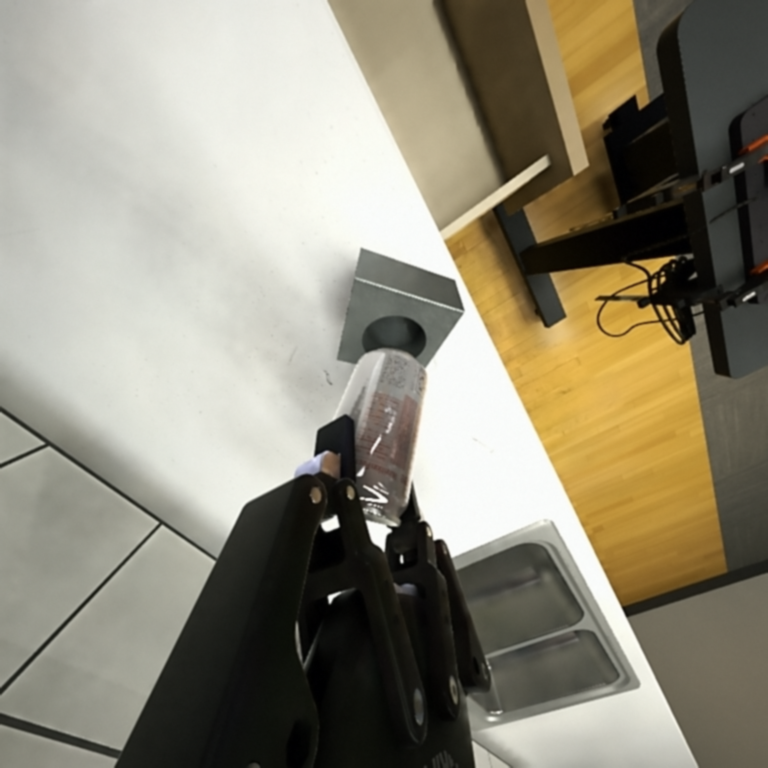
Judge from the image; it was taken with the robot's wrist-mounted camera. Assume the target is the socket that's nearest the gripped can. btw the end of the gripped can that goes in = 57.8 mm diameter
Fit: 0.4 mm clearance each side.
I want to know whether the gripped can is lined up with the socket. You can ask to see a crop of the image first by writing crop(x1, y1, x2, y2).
crop(200, 240, 530, 570)
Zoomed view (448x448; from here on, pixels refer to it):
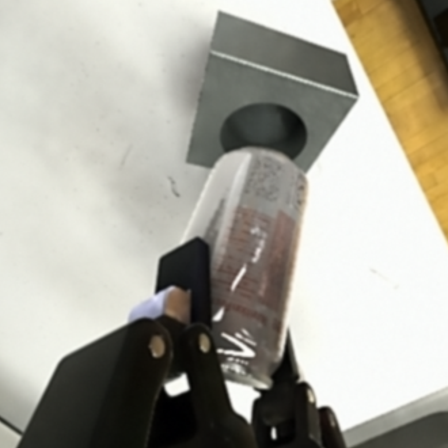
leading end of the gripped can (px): (263, 174)
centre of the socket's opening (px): (263, 139)
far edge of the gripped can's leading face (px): (263, 198)
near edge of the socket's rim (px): (263, 102)
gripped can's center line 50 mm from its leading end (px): (241, 249)
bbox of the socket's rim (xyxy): [219, 102, 307, 168]
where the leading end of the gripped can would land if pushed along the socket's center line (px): (263, 134)
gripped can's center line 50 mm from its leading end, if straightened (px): (263, 250)
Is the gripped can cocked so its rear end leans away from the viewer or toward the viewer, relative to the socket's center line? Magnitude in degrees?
away, 1.4°
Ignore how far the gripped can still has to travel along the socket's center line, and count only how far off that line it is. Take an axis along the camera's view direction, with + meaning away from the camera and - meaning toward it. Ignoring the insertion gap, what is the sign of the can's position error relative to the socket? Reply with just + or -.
-
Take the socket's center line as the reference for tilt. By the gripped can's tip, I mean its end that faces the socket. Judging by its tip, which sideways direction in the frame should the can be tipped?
Left
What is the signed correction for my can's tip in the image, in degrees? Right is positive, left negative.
-12.8°
